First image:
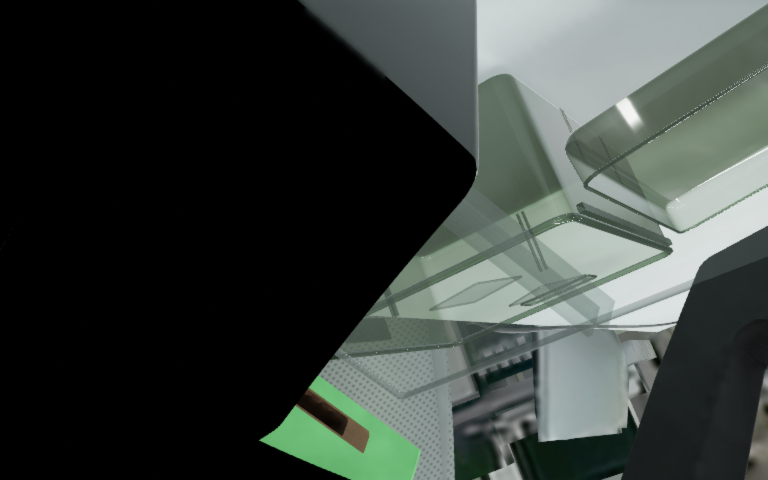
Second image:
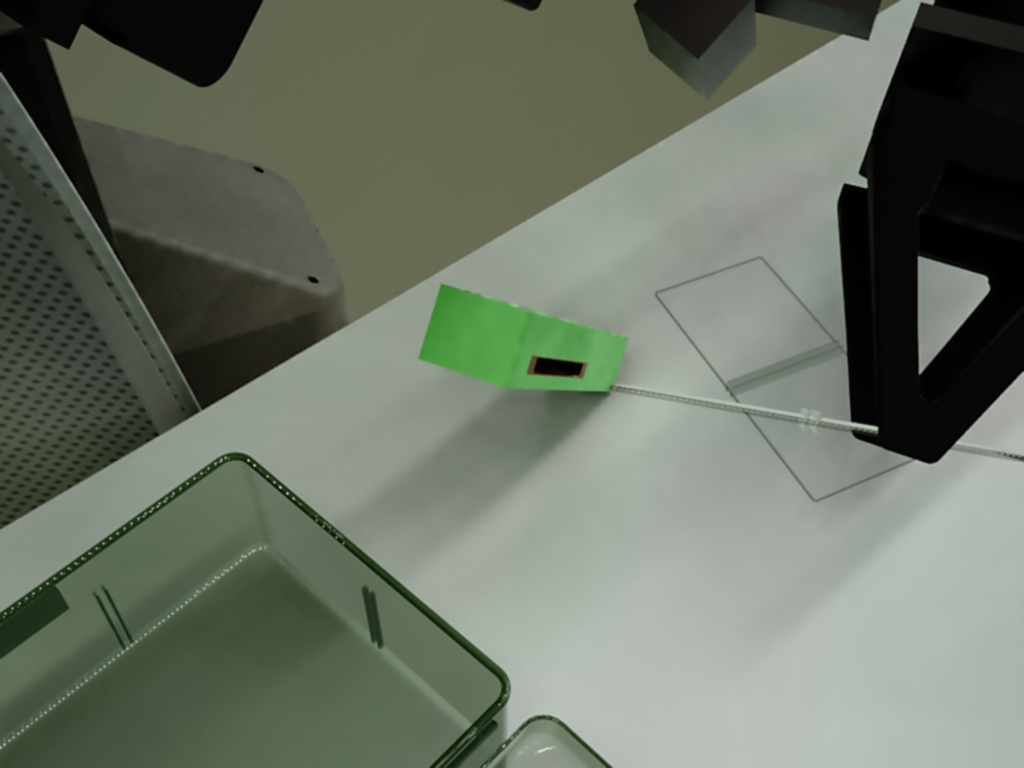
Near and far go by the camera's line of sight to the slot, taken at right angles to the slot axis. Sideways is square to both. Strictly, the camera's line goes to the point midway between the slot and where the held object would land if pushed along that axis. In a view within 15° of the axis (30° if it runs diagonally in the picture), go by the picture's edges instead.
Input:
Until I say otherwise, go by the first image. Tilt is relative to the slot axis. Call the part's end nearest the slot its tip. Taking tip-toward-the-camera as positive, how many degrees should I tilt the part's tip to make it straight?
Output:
9 degrees
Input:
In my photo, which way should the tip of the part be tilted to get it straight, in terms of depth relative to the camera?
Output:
Toward the camera
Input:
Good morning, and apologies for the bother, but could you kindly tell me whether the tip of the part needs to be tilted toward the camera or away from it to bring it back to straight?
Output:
Toward
